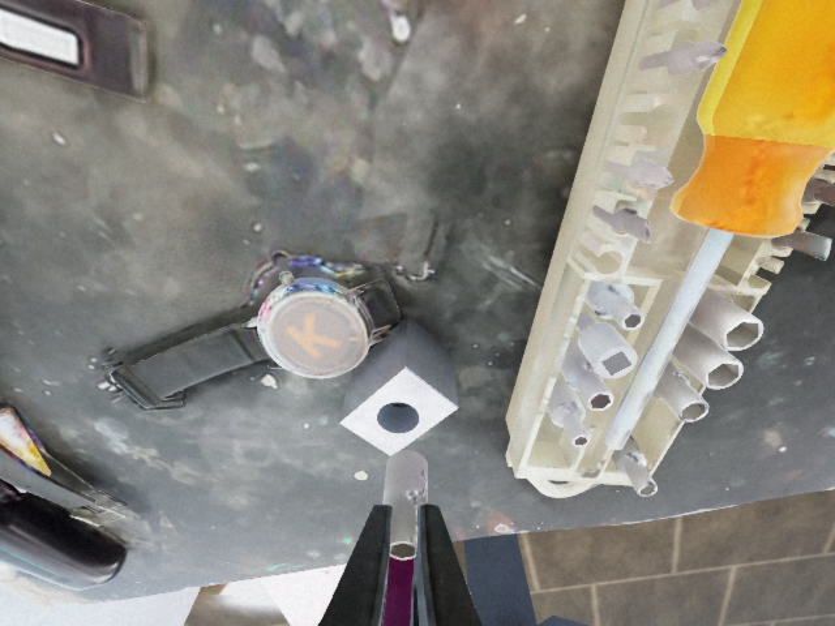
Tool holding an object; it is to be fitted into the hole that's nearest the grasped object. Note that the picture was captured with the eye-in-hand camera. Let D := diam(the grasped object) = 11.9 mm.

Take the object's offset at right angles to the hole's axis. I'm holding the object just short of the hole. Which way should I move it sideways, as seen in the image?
Left.

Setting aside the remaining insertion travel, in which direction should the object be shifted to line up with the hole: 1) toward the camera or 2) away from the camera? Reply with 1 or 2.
2

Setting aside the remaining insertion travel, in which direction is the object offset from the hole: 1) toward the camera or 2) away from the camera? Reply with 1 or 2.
1

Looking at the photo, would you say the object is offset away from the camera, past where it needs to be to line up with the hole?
No
